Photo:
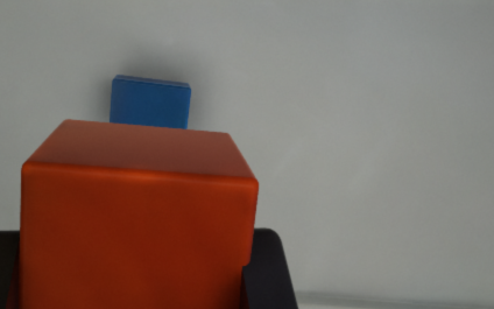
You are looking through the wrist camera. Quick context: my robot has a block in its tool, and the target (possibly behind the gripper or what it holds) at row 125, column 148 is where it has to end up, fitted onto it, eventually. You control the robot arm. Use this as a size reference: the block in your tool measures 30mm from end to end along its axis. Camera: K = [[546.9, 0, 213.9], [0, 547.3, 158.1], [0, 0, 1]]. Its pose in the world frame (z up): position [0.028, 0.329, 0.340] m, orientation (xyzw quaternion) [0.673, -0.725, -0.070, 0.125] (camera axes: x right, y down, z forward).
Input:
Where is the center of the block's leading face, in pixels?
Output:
(142, 206)

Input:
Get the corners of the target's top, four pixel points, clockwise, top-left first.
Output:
(111, 78), (191, 87), (182, 170), (105, 163)

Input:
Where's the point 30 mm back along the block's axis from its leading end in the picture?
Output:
(134, 284)

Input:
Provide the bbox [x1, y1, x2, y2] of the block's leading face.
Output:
[55, 117, 231, 285]

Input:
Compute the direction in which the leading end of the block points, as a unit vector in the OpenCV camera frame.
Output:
[-0.10, -0.25, 0.96]

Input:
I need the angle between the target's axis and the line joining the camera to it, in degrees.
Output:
12 deg

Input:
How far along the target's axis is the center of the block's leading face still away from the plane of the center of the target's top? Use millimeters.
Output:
Hard to tell from nearly end-on: probably 99 to 122 mm. A look from the side would help.

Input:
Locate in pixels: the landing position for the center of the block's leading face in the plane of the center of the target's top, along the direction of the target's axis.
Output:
(154, 99)

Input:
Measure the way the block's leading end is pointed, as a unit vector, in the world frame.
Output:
[-0.02, 0.01, -1.00]

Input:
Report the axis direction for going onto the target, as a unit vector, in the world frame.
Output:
[0.00, 0.00, -1.00]

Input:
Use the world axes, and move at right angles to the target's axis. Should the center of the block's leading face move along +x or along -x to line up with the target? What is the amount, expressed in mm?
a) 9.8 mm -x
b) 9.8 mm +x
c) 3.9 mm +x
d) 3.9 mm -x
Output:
a

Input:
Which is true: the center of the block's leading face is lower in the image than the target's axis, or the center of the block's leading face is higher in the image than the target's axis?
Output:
higher

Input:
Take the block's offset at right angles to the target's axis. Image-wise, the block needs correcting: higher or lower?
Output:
Lower

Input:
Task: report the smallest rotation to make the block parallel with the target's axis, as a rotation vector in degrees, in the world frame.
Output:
[-1, -1, 0]
